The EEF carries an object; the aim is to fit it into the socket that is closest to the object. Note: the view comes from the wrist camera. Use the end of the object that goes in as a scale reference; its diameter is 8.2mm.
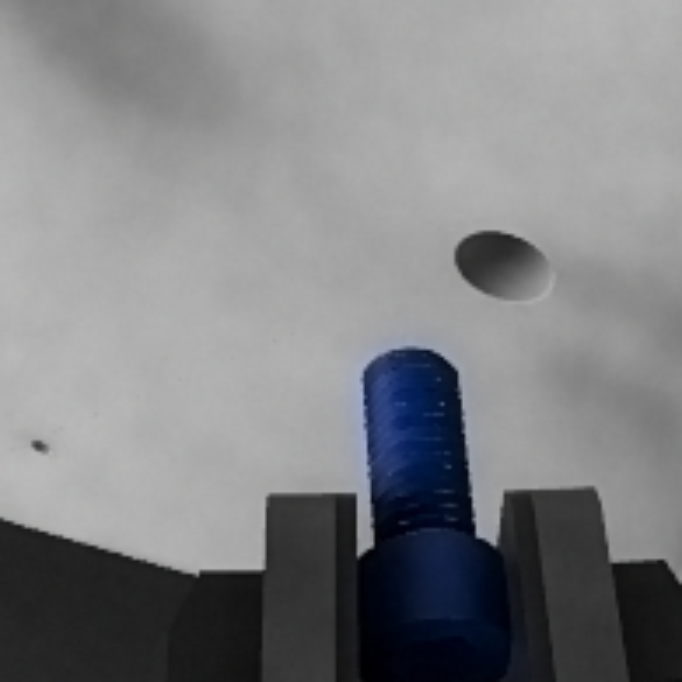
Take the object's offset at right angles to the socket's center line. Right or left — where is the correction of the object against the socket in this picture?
Right

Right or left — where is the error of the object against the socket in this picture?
Left

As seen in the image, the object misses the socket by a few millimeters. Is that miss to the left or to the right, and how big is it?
To the left, 4.3 mm

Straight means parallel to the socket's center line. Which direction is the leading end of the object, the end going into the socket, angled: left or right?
left

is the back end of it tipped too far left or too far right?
right

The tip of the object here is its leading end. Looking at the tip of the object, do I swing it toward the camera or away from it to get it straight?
Toward

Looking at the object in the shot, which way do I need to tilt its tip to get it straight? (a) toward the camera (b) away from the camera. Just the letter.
a

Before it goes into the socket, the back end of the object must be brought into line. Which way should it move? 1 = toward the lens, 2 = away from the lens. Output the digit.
2
